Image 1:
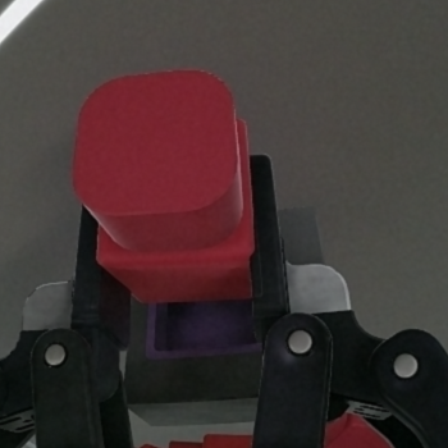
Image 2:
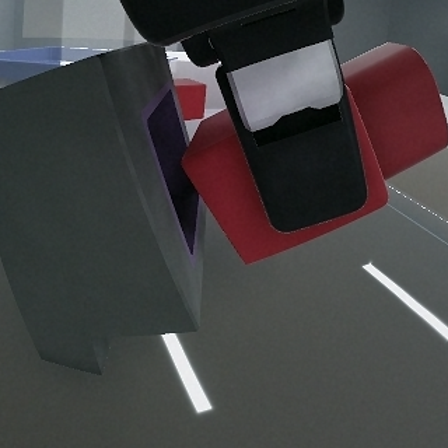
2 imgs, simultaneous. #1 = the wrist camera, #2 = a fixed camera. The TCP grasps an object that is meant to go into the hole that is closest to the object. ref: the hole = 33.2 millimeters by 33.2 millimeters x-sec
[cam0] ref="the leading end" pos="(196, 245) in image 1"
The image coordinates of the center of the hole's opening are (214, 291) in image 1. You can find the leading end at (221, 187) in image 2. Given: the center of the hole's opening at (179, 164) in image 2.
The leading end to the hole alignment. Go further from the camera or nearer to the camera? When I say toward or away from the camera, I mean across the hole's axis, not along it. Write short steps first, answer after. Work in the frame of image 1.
Image 1: leading end at (196, 245), hole at (214, 291)
Image 2: leading end at (221, 187), hole at (179, 164)
Let g be the gap along the axis, d the offset away from image 1's camera, and s the offset to the right in image 1
s ≈ 0.0 mm
In image 1 it looks 13.7 mm out along the axis: 0.5 g + 0.86 d = 13.7
In image 2 it looks 9.6 mm out along the axis: 0.98 g + 0.13 d - 0.16 s = 9.6
Solving: g = 8.3 mm, d = 11.1 mm
Final answer: nearer
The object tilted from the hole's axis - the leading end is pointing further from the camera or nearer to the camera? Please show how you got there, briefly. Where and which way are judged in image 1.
If it were straight, the object would be seen about 36° from end-on
It's seen about 20° from end-on
Its tail end leans 36 - 20 = 16° nearer to the camera, so its leading end points further from the camera
Final answer: further
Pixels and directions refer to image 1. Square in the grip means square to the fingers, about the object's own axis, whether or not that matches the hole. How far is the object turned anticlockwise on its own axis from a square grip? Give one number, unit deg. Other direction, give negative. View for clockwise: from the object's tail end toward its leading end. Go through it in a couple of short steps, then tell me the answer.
Across its leading end, its midline runs from (139, 248) to (254, 241)
Square in the fingers, that would run from (139, 249) to (254, 239)
So it's rolled about 2° clockwise
Final answer: -2
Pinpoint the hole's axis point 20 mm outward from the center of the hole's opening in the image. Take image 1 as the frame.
(199, 252)
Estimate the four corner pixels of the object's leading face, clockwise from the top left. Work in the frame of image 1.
(141, 196), (250, 188), (257, 298), (138, 303)
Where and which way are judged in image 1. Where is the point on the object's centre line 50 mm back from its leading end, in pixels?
(161, 157)
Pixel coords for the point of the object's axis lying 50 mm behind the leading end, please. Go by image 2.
(393, 105)
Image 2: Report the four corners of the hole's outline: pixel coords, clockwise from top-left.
(170, 88), (199, 190), (192, 258), (146, 120)
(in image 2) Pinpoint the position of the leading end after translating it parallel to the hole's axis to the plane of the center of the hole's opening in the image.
(191, 193)
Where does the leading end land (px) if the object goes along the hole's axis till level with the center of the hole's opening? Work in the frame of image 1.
(202, 260)
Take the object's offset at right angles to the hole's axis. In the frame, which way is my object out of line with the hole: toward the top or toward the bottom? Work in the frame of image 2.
bottom
